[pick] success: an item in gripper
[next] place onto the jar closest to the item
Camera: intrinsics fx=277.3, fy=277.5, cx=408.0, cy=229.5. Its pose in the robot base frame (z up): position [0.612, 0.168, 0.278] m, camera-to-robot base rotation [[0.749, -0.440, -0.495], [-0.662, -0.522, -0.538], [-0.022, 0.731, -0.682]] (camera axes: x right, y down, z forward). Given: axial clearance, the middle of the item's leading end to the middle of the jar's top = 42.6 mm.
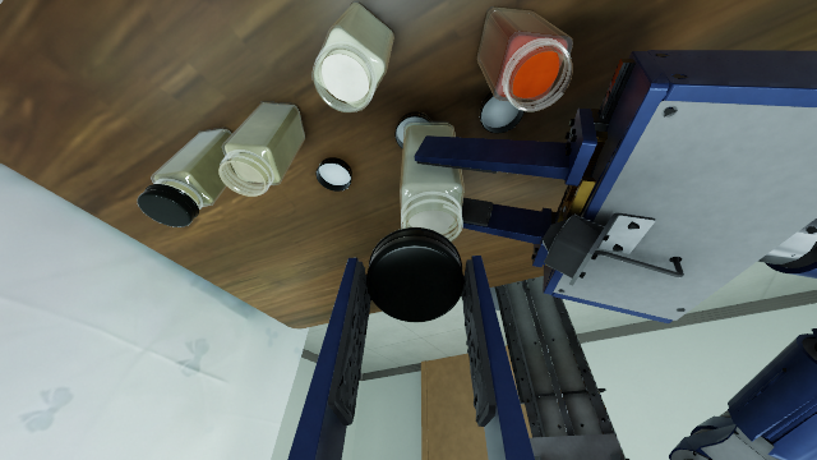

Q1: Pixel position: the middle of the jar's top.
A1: (432, 230)
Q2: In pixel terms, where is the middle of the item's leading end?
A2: (415, 269)
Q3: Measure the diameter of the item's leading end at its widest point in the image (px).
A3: 93
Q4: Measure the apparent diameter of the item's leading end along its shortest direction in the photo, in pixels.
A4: 79
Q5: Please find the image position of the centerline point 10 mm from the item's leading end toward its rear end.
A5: (414, 282)
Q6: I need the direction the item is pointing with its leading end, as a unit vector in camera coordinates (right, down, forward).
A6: [0.04, -0.41, 0.91]
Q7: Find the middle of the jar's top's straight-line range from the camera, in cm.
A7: 16.8 cm
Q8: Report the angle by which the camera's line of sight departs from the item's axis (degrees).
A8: 32.4
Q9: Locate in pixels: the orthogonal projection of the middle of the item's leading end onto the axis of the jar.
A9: (435, 292)
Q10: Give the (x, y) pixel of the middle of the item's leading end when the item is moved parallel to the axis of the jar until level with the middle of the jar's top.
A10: (415, 205)
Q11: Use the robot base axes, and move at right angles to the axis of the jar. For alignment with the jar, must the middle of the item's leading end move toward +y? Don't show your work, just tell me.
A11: No
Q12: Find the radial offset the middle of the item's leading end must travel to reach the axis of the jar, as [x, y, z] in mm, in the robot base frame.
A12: [-5.5, -21.7, 0.0]
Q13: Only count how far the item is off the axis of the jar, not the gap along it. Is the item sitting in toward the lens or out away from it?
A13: in
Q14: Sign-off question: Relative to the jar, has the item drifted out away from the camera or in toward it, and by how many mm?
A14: In toward the camera, 20.5 mm
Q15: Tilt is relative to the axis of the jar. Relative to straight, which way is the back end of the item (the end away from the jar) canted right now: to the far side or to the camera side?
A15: Camera side
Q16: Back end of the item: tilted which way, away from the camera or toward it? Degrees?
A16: Toward the camera, 22.5°
